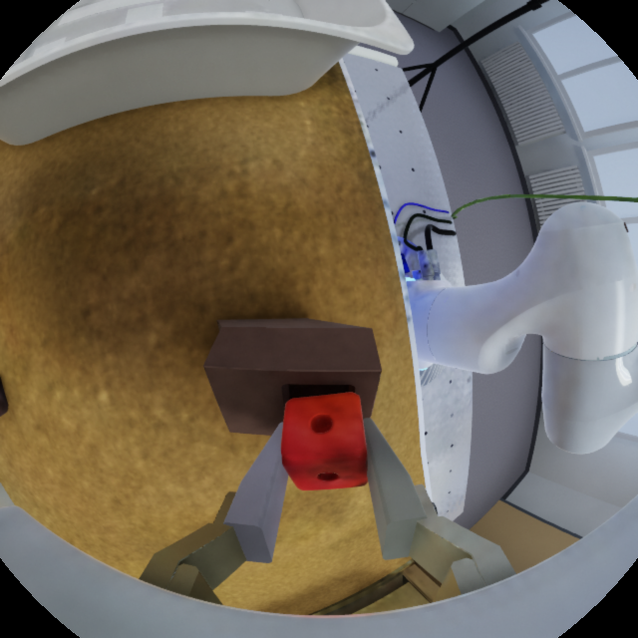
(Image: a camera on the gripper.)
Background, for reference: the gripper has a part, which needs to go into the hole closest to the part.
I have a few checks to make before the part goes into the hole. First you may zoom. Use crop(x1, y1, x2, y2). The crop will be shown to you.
crop(280, 340, 420, 480)
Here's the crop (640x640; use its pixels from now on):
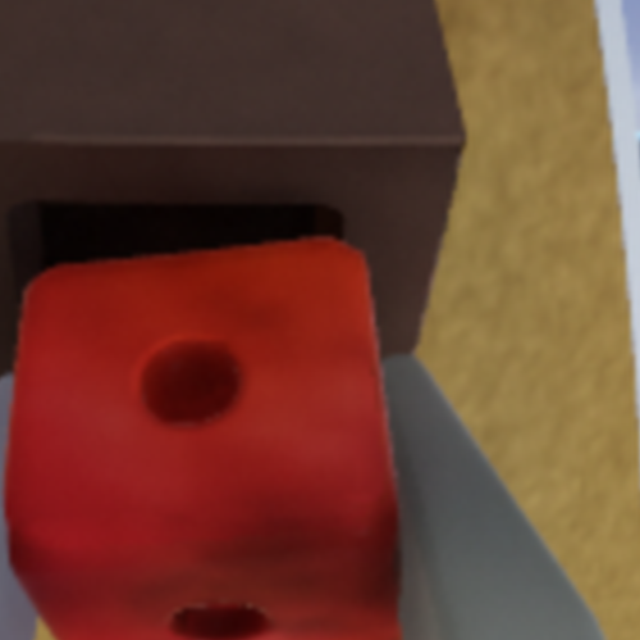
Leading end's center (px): (213, 340)
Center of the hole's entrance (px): (174, 307)
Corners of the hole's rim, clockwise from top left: (2, 200), (347, 203), (319, 392), (30, 388)
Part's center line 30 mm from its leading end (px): (218, 590)
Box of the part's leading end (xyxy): [24, 222, 375, 433]
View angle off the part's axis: 53.1°
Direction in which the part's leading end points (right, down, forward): [0.00, -0.55, 0.84]
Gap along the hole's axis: 4.7 mm
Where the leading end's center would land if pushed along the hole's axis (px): (213, 306)

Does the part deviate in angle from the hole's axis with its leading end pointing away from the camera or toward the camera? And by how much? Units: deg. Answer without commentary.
Away, 1.1°

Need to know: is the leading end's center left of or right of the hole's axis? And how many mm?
Right, 4.2 mm

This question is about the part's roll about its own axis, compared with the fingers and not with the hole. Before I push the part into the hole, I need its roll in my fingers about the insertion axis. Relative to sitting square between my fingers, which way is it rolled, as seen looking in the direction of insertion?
Counterclockwise

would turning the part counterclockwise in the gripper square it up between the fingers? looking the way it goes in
no

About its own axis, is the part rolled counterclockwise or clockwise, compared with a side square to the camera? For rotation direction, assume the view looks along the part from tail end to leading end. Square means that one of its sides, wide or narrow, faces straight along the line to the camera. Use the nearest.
Counterclockwise

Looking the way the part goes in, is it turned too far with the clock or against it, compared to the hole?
Against it

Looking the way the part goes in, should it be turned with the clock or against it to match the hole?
With it
